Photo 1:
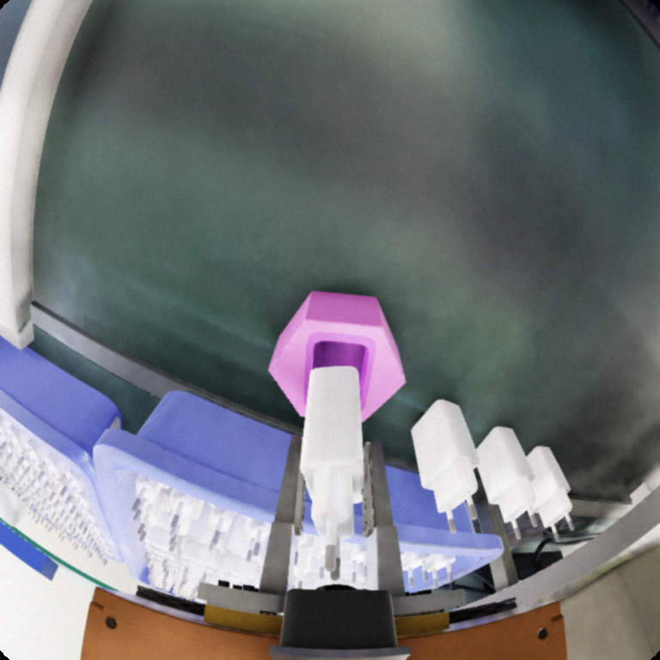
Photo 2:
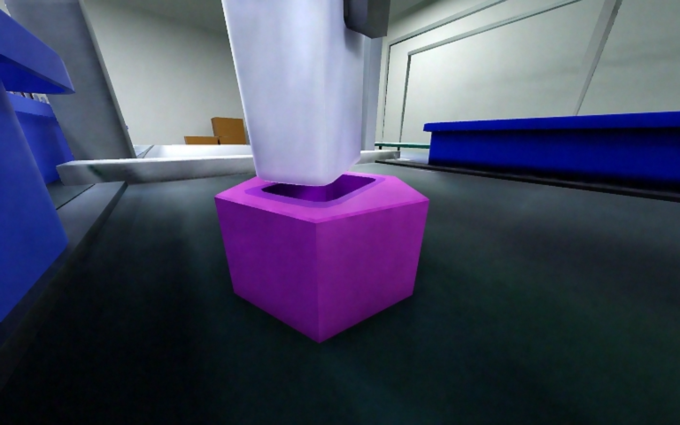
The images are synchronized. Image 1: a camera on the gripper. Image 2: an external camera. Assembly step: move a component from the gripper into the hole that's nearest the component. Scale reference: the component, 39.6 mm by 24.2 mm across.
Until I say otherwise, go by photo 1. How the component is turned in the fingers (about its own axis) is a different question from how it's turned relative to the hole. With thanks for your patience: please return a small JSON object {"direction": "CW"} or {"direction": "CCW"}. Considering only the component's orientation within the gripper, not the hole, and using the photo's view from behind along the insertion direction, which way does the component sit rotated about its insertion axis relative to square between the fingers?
{"direction": "CCW"}
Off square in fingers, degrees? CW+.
-8°
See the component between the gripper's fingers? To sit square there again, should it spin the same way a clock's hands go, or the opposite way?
It should spin the same way as a clock's hands, by 8°.
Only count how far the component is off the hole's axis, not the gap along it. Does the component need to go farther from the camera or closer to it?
Closer to the camera, by 5.7 mm.
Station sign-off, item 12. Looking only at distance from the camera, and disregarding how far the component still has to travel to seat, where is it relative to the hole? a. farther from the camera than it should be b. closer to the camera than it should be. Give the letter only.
a
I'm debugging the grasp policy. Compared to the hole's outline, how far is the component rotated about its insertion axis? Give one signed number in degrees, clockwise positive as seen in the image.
-11°
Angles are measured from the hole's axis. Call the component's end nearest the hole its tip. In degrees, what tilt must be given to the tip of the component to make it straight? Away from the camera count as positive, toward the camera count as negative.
+6°
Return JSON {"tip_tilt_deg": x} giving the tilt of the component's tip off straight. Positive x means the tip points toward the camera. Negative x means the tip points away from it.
{"tip_tilt_deg": 6}
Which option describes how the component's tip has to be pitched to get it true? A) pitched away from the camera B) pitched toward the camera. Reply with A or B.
A
